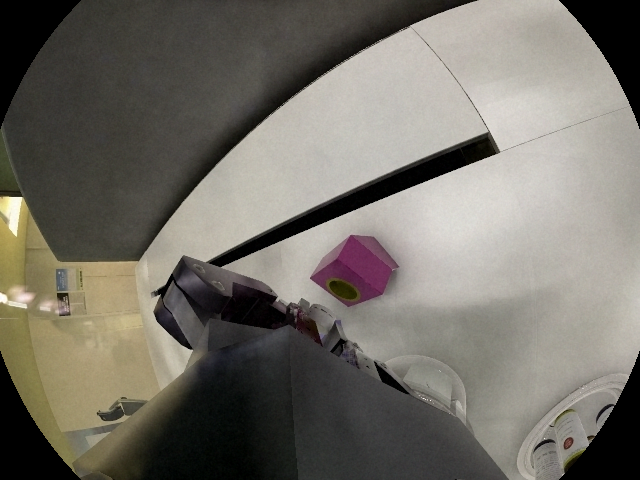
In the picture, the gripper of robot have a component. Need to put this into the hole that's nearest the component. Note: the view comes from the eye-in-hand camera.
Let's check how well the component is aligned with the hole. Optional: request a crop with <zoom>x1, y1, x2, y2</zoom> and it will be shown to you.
<zoom>280, 250, 380, 350</zoom>
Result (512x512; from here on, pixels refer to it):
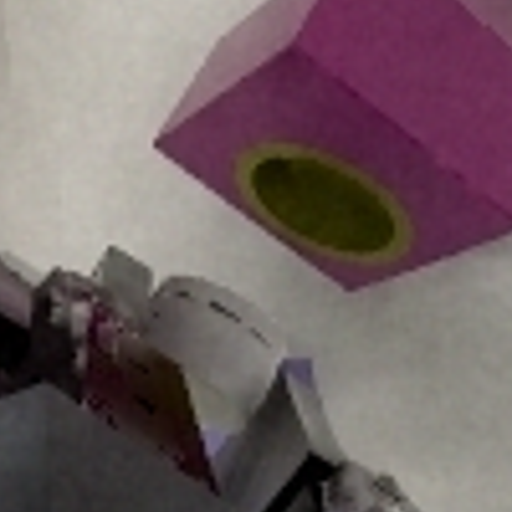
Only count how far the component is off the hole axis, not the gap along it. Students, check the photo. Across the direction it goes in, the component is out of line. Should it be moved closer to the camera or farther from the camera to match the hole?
Closer
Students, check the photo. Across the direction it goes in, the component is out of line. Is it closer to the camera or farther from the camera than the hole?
Farther
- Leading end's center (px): (221, 317)
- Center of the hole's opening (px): (322, 206)
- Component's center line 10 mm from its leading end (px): (189, 373)
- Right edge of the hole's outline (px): (391, 242)
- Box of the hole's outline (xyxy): [251, 156, 394, 253]
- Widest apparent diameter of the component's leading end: 142 px
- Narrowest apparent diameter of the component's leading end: 56 px
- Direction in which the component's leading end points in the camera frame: [0.46, -0.64, 0.61]
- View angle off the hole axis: 61°
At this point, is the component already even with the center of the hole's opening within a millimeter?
No
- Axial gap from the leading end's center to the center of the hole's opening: 20 mm
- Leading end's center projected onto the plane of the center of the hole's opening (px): (281, 210)
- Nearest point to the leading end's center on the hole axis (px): (262, 318)
